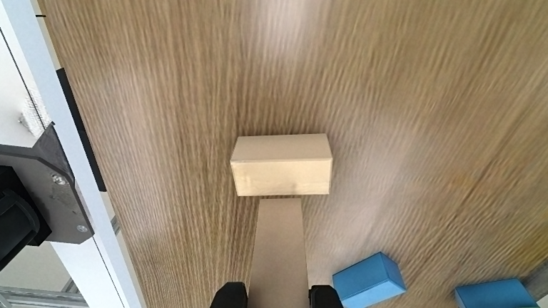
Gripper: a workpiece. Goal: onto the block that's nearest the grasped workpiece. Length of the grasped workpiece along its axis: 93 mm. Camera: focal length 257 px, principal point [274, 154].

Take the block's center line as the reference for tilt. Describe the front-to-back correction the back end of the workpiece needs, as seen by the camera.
Leaning away from the camera
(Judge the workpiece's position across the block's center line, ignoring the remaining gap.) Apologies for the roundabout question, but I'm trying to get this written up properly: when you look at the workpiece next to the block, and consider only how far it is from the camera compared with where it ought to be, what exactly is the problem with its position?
It's too far from the camera
